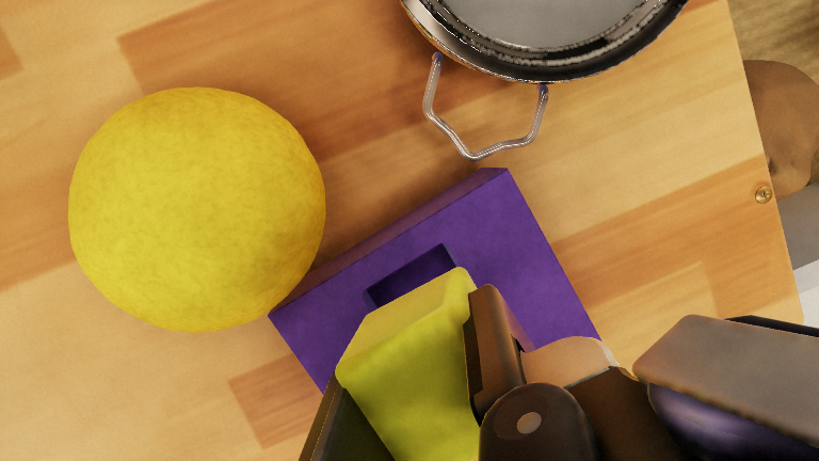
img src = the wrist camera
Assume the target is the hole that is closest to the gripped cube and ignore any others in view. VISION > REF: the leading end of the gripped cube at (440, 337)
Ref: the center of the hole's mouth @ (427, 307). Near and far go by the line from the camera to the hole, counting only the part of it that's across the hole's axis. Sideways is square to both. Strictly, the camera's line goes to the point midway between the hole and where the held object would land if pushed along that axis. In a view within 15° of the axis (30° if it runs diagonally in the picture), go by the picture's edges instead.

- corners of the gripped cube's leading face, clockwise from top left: (363, 315), (462, 262), (520, 361), (420, 407)
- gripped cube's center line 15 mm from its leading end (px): (436, 367)
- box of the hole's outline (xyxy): [358, 240, 493, 372]
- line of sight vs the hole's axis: 20°
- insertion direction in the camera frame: [-0.11, -0.15, 0.98]
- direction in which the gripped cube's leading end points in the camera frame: [0.12, -0.19, 0.97]
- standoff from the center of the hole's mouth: 25.0 mm
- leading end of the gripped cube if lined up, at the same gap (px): (441, 339)
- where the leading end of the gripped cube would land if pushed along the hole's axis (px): (426, 306)
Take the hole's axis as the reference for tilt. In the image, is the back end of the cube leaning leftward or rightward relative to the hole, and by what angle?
Leftward, 13°
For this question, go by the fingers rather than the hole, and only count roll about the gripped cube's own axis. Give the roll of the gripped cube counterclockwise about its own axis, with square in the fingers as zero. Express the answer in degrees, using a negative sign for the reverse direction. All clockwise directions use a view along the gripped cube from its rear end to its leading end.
-2
